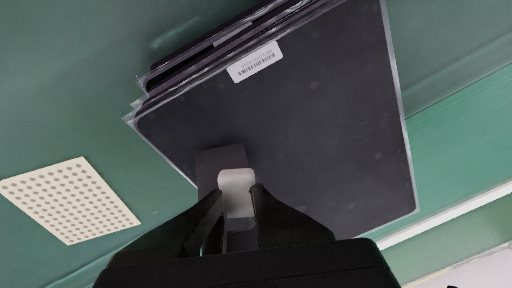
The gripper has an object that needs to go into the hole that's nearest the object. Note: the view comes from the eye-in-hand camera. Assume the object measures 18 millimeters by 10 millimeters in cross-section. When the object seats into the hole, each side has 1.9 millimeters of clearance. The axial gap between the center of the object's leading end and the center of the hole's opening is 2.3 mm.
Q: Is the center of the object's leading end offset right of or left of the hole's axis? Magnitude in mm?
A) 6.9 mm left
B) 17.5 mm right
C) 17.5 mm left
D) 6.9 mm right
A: D
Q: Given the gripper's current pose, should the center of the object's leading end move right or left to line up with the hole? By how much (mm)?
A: 6.9 mm left
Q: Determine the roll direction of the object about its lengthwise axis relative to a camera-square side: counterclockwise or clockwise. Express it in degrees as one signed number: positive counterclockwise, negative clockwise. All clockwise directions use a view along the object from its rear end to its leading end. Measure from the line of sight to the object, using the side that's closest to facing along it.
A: -11.4
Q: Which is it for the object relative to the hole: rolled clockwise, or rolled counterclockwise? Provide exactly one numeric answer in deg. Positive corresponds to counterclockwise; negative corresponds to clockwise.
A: -12.3
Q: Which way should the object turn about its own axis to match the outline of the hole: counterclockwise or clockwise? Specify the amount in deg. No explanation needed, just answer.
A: 12.3° counterclockwise
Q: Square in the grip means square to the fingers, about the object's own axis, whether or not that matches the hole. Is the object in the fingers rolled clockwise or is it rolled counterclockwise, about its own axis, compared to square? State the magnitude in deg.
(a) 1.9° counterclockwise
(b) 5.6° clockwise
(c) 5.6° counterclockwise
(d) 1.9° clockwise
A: b
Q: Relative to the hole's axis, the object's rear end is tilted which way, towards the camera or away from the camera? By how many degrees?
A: 18.1° away
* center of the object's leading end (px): [242, 213]
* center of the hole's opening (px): [229, 219]
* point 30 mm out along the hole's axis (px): [220, 183]
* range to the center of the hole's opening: 16.0 cm
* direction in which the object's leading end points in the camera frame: [0.11, 0.90, 0.43]
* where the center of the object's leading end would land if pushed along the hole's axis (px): [242, 215]
